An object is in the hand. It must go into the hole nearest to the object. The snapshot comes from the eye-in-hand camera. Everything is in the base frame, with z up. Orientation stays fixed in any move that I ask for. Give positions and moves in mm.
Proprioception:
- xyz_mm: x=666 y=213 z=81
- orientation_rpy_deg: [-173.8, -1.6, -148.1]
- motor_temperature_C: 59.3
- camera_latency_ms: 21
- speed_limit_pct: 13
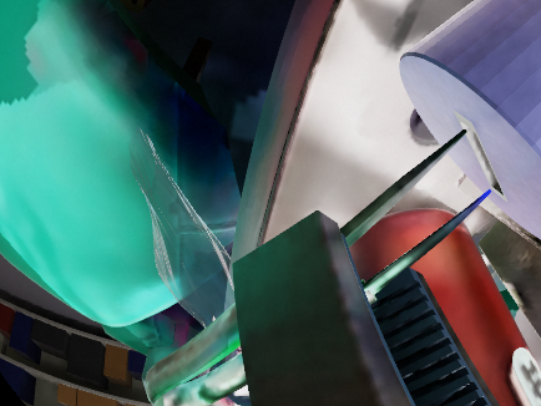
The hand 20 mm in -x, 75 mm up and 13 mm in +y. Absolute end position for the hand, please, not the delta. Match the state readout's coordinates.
x=646 y=226 z=156
